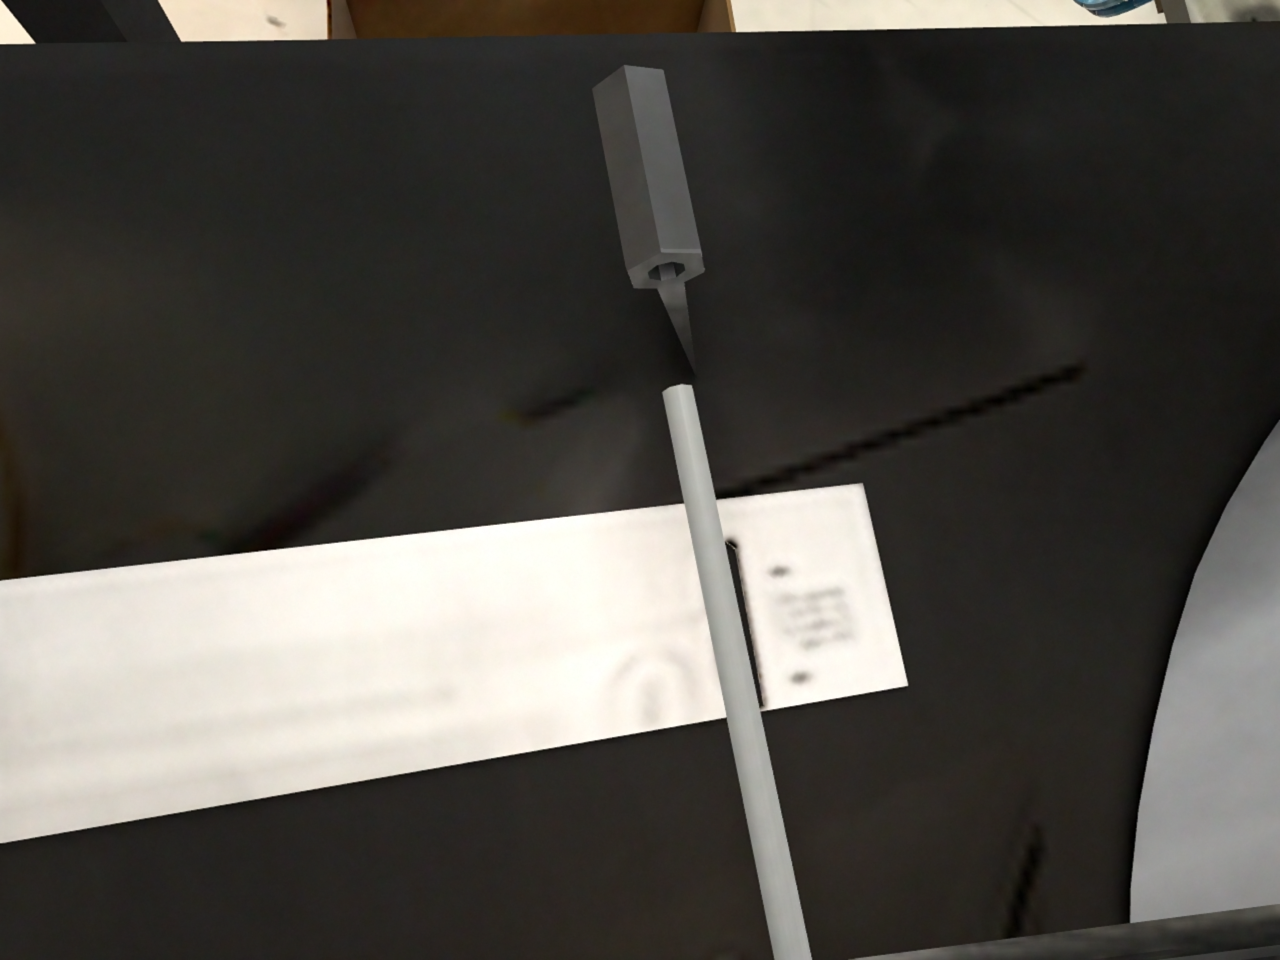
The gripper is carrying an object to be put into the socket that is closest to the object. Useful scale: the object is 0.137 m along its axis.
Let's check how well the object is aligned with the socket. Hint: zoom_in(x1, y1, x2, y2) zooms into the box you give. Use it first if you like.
zoom_in(420, 100, 890, 570)
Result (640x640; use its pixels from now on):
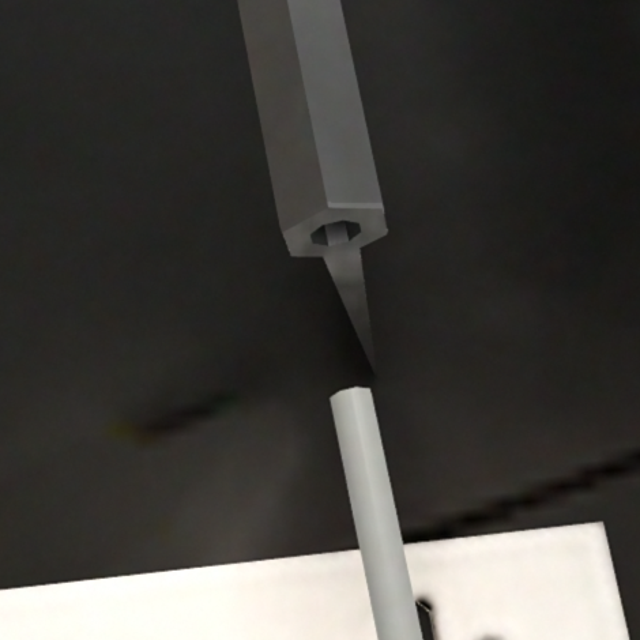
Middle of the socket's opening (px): (335, 233)
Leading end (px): (350, 396)
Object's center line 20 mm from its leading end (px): (388, 579)
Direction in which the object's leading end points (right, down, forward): [-0.17, -0.95, 0.27]
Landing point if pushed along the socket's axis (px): (312, 199)

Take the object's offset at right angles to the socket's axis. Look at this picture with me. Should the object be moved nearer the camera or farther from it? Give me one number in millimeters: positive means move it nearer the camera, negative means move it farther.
-9 mm

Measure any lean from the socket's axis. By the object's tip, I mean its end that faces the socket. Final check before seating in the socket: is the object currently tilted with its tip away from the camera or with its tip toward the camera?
It is tilted with its tip 4.0° away from the camera.

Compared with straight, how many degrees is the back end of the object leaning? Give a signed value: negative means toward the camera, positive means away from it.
-4.0°
